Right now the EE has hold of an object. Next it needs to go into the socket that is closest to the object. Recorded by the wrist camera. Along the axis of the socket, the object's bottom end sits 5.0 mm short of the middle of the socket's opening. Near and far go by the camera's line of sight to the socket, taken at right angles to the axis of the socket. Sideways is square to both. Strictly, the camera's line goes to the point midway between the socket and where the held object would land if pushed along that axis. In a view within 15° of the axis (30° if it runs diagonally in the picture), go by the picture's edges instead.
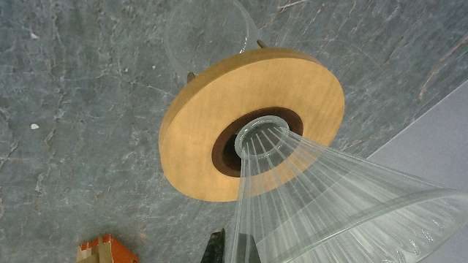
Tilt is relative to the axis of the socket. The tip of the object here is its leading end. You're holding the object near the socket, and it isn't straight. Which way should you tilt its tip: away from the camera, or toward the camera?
toward
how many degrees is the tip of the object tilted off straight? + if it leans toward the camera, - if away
-3.4°
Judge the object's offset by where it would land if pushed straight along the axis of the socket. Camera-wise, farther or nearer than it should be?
Nearer
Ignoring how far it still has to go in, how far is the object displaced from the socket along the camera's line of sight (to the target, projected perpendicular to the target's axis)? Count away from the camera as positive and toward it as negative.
-12.4 mm
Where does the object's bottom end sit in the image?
[261, 138]
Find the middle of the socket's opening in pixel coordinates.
[259, 146]
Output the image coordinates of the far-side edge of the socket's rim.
[269, 164]
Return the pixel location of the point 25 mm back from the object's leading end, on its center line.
[280, 169]
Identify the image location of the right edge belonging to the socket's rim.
[292, 128]
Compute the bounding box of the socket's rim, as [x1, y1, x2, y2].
[224, 117, 292, 170]
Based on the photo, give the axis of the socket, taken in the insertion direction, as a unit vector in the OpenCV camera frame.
[-0.31, -0.67, 0.68]
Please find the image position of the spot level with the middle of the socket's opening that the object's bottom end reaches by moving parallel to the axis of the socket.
[258, 132]
